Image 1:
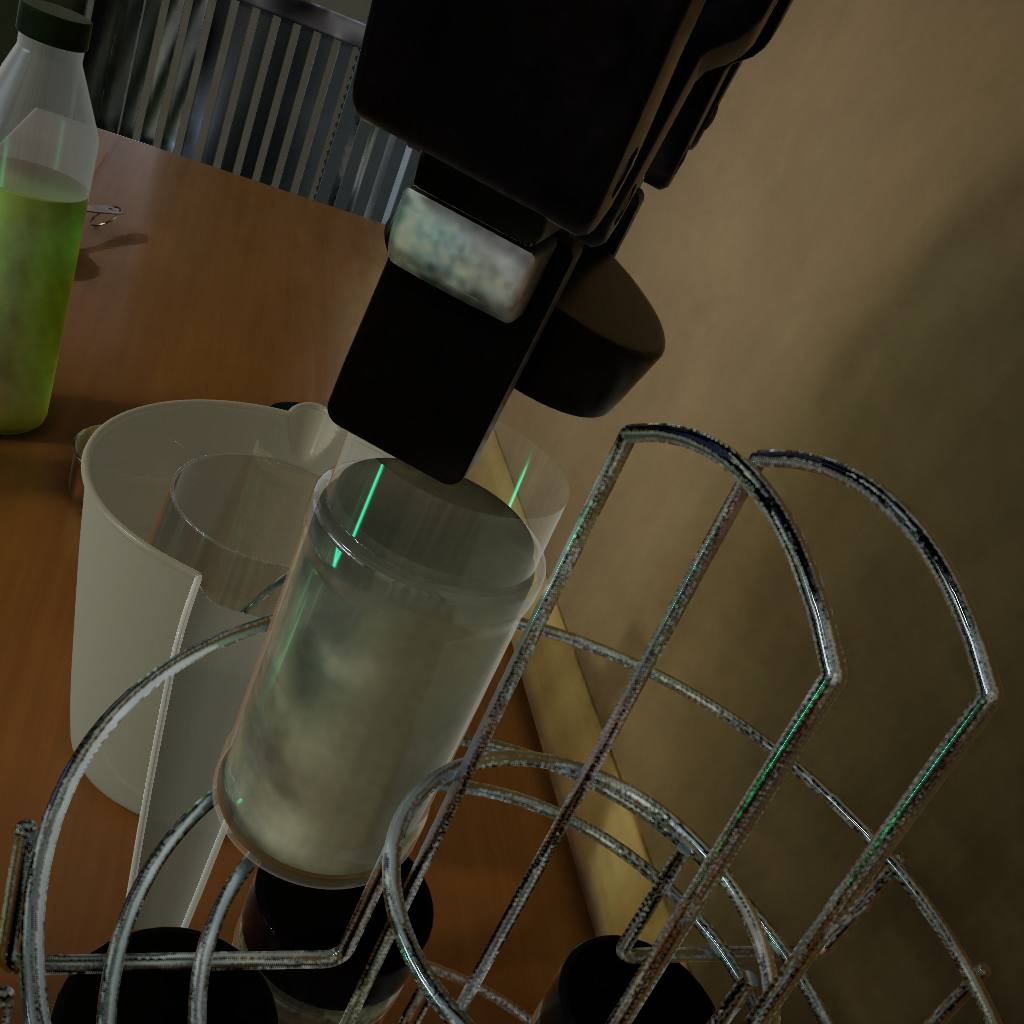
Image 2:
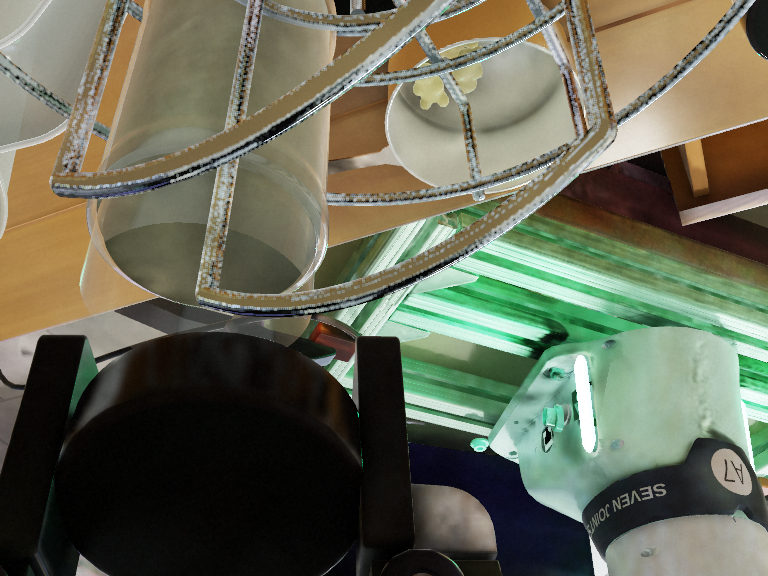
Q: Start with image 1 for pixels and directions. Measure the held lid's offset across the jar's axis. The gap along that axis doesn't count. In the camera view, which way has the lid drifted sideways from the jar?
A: To the left

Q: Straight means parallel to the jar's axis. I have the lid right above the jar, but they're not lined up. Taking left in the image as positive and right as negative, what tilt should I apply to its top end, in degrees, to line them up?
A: 17°

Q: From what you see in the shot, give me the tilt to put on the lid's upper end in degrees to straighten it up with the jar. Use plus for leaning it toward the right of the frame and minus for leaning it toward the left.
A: -17°

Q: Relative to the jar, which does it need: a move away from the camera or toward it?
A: away

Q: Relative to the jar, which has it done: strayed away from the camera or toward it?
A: toward

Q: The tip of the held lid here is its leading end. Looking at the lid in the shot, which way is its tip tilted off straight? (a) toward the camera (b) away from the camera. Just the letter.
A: b
